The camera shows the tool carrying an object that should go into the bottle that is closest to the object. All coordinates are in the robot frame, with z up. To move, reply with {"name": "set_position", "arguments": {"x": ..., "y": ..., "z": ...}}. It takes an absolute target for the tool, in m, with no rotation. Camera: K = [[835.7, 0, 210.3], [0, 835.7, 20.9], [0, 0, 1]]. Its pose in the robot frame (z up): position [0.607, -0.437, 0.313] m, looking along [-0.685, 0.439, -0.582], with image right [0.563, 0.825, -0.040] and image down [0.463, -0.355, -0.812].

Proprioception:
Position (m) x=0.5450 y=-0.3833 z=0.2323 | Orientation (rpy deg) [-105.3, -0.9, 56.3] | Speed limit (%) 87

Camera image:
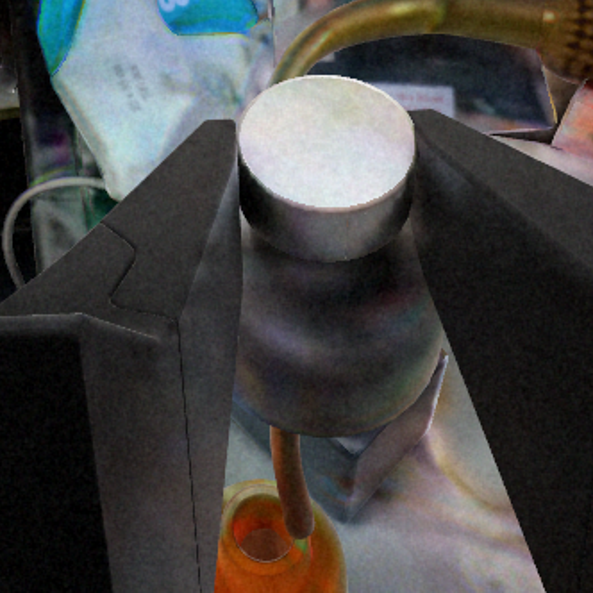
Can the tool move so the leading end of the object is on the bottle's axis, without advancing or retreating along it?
{"name": "set_position", "arguments": {"x": 0.5364, "y": -0.3867, "z": 0.2323}}
